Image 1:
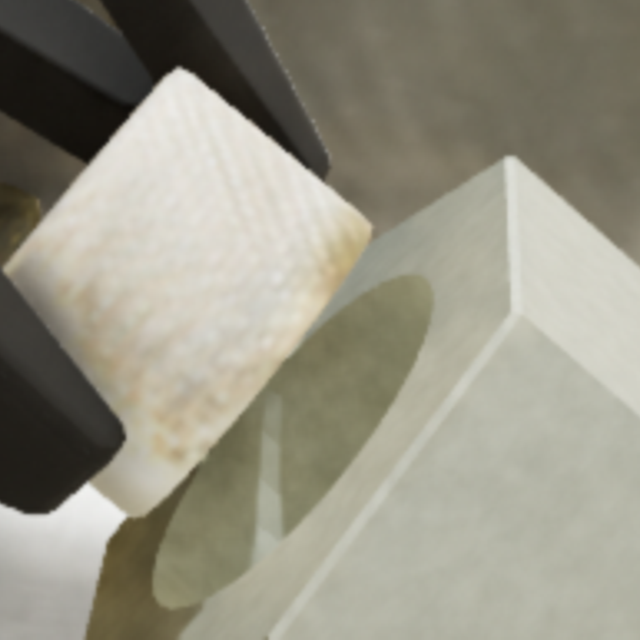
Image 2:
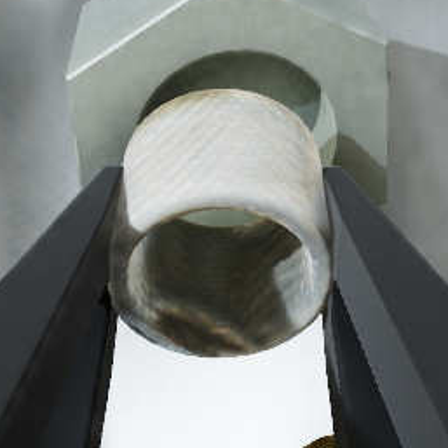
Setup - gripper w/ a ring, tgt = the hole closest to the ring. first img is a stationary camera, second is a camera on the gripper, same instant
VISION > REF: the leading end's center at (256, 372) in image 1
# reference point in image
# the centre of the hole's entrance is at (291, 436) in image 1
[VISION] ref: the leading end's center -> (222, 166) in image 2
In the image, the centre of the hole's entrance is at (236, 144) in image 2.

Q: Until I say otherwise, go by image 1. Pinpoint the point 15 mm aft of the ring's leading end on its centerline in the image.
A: (108, 250)

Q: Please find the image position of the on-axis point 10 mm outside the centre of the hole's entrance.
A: (196, 356)

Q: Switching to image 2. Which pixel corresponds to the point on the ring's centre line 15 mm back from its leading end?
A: (221, 248)

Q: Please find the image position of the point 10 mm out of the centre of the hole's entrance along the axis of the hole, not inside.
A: (243, 182)

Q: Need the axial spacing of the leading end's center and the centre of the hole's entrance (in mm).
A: 5.0 mm

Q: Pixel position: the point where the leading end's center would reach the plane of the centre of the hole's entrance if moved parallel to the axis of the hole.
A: (219, 147)

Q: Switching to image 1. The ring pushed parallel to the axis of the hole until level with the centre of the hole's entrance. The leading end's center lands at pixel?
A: (303, 411)

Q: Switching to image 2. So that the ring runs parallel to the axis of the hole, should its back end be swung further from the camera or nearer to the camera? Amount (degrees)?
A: nearer, 8.6°

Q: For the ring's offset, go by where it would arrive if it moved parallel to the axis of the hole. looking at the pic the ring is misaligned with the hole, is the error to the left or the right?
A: to the left

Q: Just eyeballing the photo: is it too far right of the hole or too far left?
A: It's too far left.

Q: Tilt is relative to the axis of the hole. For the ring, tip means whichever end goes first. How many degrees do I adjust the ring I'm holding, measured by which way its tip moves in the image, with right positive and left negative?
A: -6.8°

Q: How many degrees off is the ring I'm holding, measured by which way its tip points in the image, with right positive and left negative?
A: 6.8°

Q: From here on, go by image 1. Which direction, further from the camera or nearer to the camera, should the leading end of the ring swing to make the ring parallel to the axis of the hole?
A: further

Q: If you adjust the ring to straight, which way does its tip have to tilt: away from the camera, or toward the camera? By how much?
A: Away from the camera, 11.0 degrees
